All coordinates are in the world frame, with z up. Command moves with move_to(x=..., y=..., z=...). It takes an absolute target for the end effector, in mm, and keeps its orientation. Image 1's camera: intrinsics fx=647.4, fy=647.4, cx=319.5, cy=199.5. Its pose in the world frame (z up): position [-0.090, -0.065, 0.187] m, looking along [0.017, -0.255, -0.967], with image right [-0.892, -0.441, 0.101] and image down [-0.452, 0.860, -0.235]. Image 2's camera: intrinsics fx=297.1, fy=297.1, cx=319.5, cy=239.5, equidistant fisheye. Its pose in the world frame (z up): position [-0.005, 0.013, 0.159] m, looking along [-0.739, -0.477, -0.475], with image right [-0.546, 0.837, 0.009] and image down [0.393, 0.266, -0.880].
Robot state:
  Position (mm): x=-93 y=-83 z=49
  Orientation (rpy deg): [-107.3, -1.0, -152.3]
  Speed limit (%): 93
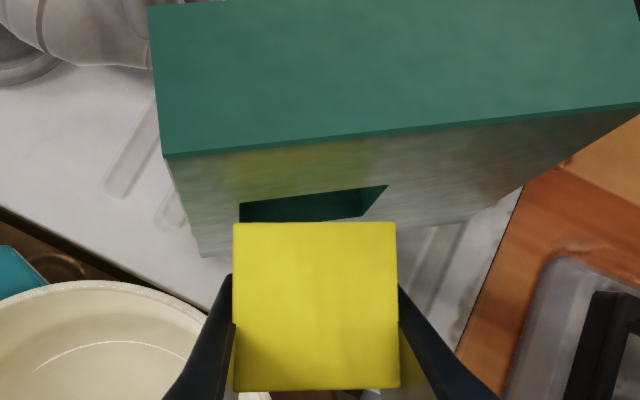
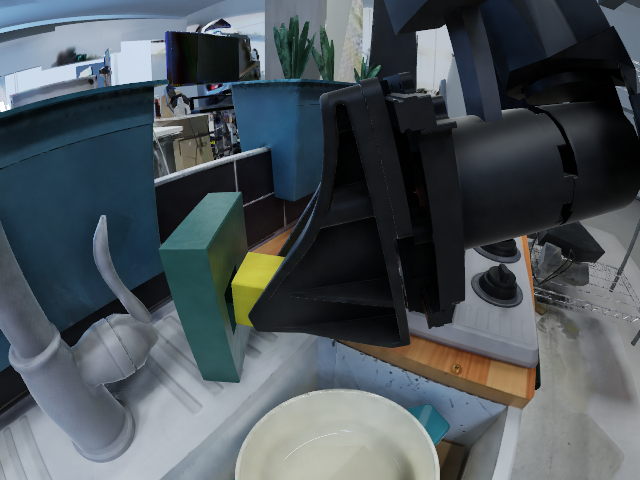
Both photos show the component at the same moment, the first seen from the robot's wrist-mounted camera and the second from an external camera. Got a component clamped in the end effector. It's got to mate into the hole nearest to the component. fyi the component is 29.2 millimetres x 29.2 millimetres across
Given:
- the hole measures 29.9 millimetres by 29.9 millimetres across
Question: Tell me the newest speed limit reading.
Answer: 93%

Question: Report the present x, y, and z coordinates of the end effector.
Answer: x=-93 y=-83 z=49
